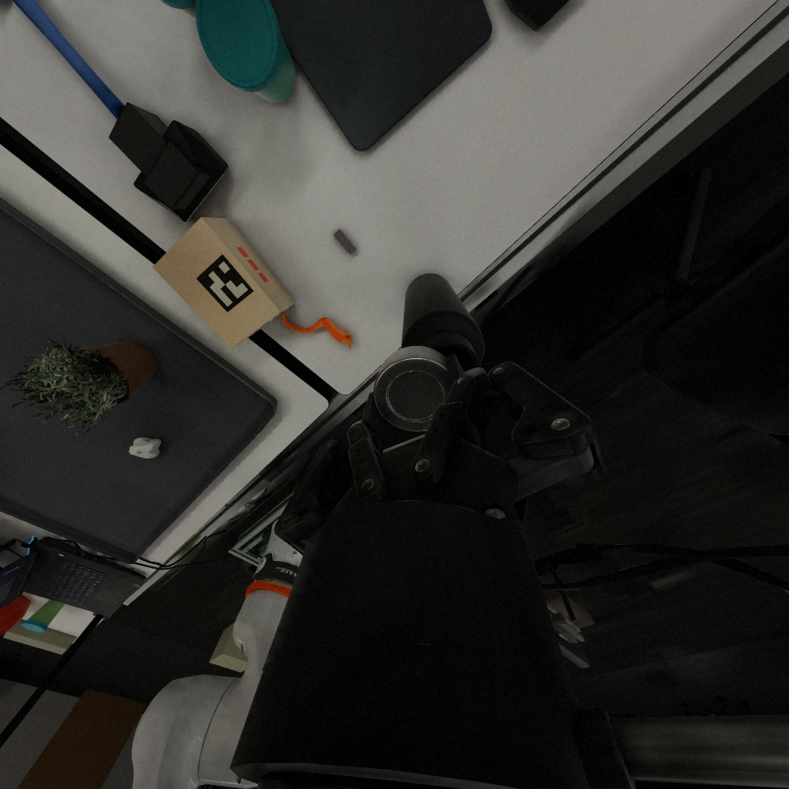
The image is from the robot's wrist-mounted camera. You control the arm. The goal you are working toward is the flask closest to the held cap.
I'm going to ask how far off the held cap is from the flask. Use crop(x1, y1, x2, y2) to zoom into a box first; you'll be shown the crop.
crop(280, 250, 510, 480)
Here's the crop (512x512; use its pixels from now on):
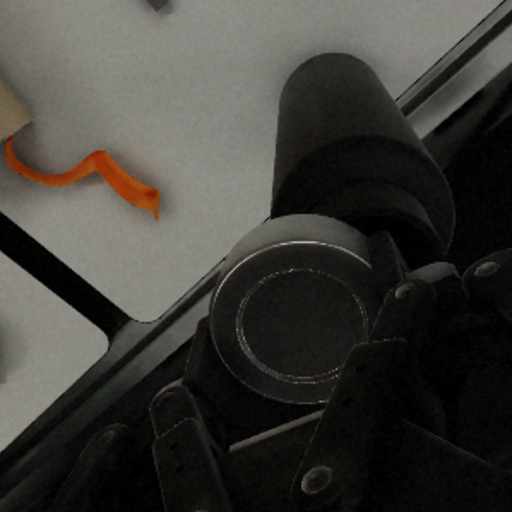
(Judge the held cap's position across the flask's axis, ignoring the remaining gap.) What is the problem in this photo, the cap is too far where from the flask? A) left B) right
A
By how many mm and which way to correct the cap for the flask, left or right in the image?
23.3 mm right
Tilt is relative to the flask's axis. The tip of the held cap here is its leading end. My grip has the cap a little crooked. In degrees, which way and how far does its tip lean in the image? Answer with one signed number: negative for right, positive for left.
-3°
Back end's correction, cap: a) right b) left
a
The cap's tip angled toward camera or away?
away
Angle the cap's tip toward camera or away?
toward
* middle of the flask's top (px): (373, 275)
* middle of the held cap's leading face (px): (304, 296)
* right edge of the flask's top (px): (447, 263)
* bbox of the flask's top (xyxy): [300, 206, 446, 336]
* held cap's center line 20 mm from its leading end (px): (302, 326)
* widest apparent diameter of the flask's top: 148 px
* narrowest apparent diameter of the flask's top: 128 px
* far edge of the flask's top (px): (380, 336)
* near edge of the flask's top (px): (365, 207)
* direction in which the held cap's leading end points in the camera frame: [0.10, -0.48, 0.87]
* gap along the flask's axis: 11.1 mm
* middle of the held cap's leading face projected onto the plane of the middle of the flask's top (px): (303, 280)
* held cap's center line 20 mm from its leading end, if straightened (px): (305, 328)
